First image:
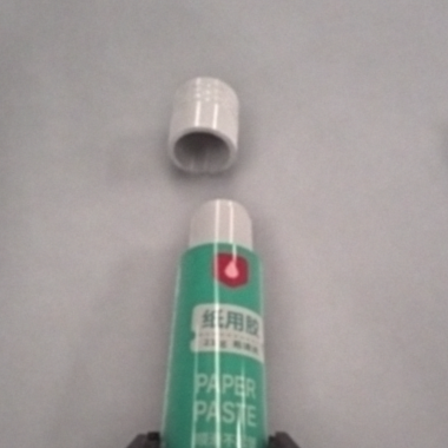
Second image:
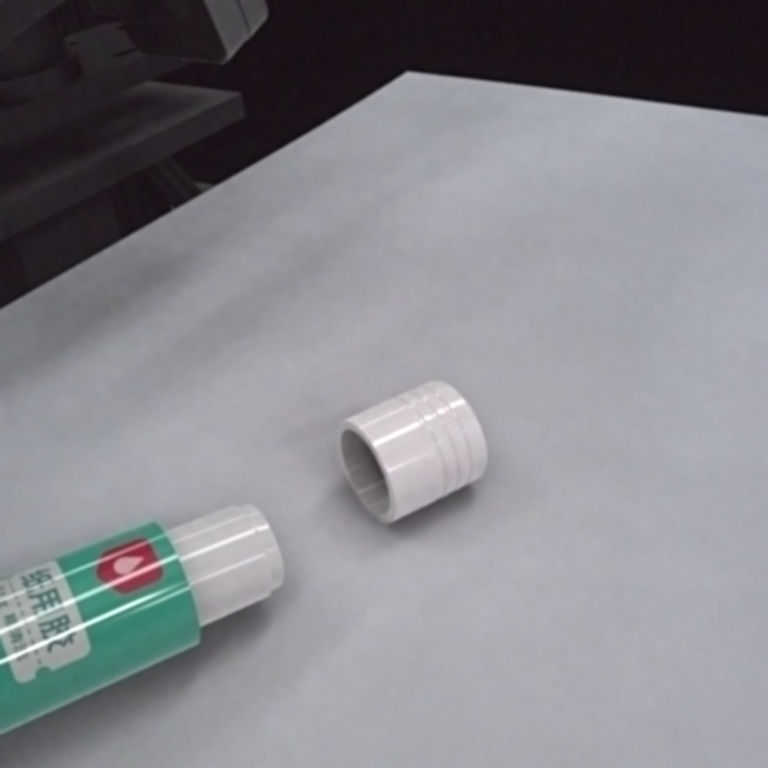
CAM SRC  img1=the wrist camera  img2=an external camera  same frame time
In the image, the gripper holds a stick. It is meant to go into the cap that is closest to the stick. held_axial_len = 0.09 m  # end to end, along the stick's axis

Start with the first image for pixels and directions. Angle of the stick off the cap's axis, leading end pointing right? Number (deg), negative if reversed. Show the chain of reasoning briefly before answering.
Leading end at (221, 217)
50 mm back along its center line: (216, 366)
If it were straight, that would be at (212, 371)
The difference has a component of 2.7 px right
At about 3.76 px/mm, that's 2.7 / 3.76 = 0.7 mm
Its back end leans asin(0.7 / 50) = 1° that way, so its leading end points left
Answer: -1
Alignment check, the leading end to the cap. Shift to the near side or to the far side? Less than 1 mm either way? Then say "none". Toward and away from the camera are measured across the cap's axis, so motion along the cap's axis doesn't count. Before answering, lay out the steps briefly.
The first image: leading end at (221, 217), cap at (202, 153)
The second image: leading end at (263, 545), cap at (364, 472)
Let g be the gap along the axis, d the offset away from the first image's camera, and s the offset to the right in the first image
s ≈ 8.5 mm
In the first image it looks 19.5 mm out along the axis: 0.74 g + 0.67 d - 0.03 s = 19.5
In the second image it looks 4.5 mm across the axis (down is positive): 0.67 d + 0.74 s = 4.5
Solving: g = 29.1 mm, d = -2.7 mm
Answer: Far side
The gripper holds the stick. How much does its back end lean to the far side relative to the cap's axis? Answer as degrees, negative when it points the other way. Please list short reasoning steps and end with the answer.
Leading end at (221, 217)
50 mm back along its center line: (216, 366)
If it were straight, that would be at (212, 371)
The difference has a component of 4.2 px to the near side
At about 0.8 px/mm, that's 4.2 / 0.8 = 5.2 mm
Its back end leans asin(5.2 / 50) = 6° that way, so its leading end points to the far side
Answer: -6
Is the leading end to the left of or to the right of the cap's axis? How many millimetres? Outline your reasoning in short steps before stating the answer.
Leading end at (221, 217), cap at (202, 153)
Gap along the axis ≈ 29.1 mm
Pushed straight in, it lands at (225, 150)
Its miss has a component of 23.3 px right
Scale that way ≈ 2.75 px/mm
Offset = 23.3 / 2.75 = 8.5 mm
Answer: Right, 8.5 mm
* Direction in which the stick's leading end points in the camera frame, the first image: [0.03, -0.85, 0.53]
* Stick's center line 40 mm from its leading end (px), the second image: (64, 627)
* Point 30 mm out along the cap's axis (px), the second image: (243, 529)
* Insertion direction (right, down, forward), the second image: [0.84, -0.36, 0.40]
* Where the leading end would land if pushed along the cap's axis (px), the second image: (384, 486)
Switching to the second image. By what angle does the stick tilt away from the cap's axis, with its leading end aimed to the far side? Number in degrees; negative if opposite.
5
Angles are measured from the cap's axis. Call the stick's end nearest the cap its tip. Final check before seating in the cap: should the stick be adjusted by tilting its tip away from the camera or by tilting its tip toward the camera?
It should be adjusted by tilting its tip 5° toward the camera.
